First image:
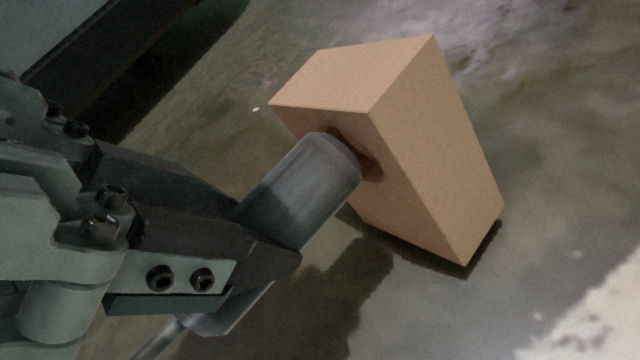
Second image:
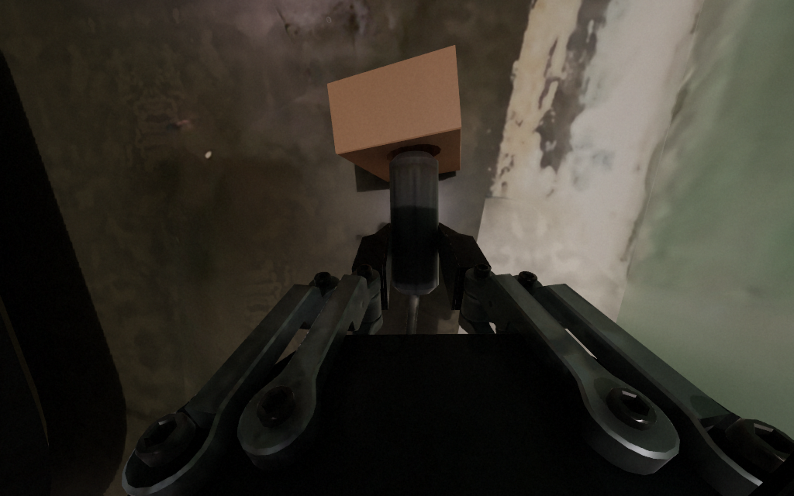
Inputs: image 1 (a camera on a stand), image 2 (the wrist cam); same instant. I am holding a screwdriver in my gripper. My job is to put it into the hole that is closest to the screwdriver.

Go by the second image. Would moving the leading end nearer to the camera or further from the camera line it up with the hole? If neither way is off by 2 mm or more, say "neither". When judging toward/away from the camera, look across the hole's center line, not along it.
further

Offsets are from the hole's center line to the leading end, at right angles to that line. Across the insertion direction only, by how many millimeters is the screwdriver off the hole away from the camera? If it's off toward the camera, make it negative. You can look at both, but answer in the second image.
-4.9 mm

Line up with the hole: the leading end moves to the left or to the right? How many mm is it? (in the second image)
0.2 mm left

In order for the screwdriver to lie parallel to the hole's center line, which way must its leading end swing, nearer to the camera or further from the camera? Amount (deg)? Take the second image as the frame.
1° further

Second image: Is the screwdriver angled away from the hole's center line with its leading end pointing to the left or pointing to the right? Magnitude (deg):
6° right

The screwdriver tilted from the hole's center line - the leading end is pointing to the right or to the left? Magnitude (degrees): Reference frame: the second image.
6° right
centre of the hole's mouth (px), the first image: (349, 155)
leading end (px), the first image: (341, 151)
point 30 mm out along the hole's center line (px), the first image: (299, 215)
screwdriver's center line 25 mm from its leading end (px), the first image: (294, 200)
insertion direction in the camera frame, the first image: [0.62, -0.74, 0.25]
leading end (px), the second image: (413, 155)
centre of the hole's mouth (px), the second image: (413, 154)
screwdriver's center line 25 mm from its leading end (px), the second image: (413, 201)
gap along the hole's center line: 2.2 mm
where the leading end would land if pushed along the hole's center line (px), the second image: (413, 151)
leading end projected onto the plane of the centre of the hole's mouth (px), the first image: (345, 147)

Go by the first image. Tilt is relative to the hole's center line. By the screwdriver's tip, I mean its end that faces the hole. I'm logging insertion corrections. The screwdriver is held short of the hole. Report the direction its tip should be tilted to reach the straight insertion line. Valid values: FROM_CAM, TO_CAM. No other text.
FROM_CAM

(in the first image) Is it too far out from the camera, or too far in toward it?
Too far in toward the camera, 3.6 mm.
